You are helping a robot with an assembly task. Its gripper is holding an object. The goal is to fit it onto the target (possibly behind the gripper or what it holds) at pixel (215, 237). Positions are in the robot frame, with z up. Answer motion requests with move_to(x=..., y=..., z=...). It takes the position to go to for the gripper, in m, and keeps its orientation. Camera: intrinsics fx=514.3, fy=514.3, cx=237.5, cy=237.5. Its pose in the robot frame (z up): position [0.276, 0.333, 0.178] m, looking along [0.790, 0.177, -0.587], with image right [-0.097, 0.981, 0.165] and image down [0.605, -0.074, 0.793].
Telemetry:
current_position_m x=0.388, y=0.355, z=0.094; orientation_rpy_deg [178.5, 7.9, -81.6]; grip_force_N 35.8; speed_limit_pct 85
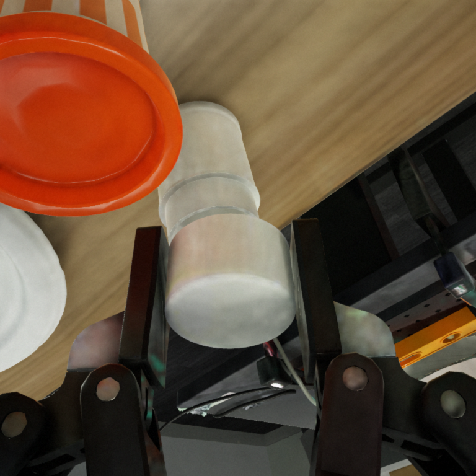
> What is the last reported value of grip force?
35.8 N
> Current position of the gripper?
x=0.388, y=0.355, z=0.094
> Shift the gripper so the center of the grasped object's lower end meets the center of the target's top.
move_to(x=0.403, y=0.355, z=0.076)
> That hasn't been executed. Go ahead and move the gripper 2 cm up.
move_to(x=0.388, y=0.355, z=0.114)
